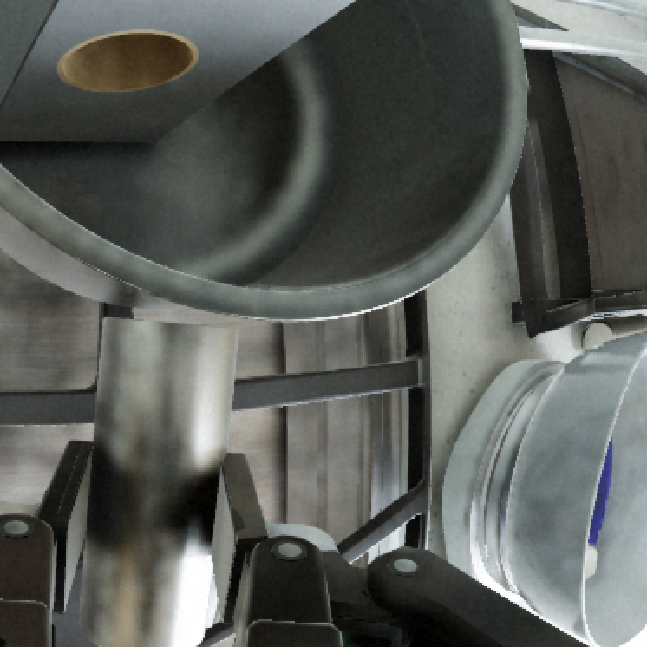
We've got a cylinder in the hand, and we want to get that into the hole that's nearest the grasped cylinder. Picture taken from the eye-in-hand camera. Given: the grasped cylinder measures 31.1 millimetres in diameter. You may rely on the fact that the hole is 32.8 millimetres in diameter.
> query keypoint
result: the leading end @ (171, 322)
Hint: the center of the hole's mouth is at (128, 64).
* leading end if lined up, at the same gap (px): (159, 324)

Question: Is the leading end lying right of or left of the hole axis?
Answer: right

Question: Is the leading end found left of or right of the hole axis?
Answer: right
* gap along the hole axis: 64.5 mm
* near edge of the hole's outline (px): (123, 34)

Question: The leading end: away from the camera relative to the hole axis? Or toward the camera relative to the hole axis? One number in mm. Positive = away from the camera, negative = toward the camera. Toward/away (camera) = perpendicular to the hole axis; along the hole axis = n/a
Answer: -0.2
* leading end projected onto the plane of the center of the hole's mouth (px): (138, 62)

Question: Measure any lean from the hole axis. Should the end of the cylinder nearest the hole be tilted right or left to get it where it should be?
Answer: left
